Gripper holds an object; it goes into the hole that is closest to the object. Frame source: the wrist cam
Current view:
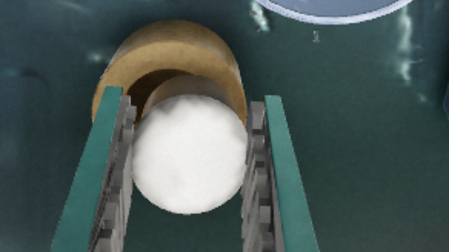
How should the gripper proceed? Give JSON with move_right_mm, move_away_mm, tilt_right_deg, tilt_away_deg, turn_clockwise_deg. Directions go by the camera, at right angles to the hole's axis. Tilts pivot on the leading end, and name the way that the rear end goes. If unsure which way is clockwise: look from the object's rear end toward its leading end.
{"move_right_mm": -6.2, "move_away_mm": 0.8, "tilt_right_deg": -1, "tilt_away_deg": 4, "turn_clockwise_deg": 0}

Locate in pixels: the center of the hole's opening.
(169, 115)

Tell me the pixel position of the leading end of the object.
(190, 120)

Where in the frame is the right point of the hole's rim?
(218, 119)

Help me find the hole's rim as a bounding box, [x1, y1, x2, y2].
[120, 68, 218, 160]

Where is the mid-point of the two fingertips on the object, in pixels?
(190, 126)

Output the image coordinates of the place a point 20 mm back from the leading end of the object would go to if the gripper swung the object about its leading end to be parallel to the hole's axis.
(188, 159)

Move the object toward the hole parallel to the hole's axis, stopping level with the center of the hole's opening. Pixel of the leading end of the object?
(190, 114)
